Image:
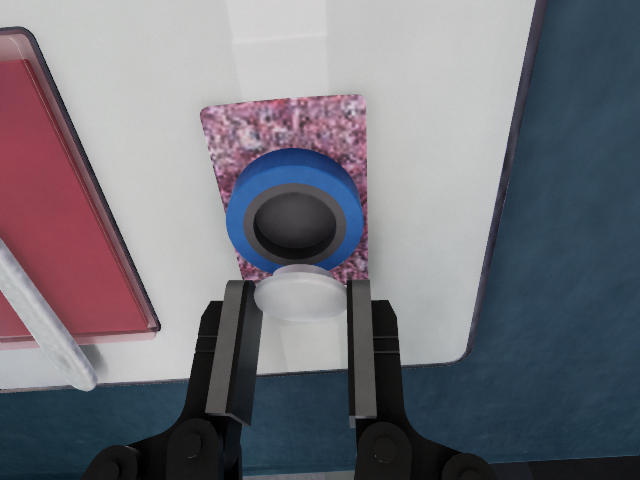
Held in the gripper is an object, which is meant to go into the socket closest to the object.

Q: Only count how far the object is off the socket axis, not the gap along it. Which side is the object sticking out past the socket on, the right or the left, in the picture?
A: right
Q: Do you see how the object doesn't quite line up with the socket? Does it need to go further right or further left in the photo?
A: It needs to go further left.
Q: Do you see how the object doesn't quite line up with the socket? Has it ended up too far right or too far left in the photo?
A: It's ended up too far right.
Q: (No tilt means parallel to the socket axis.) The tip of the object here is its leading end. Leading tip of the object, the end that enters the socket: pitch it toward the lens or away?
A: Away
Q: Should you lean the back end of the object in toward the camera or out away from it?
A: toward
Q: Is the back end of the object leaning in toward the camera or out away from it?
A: away
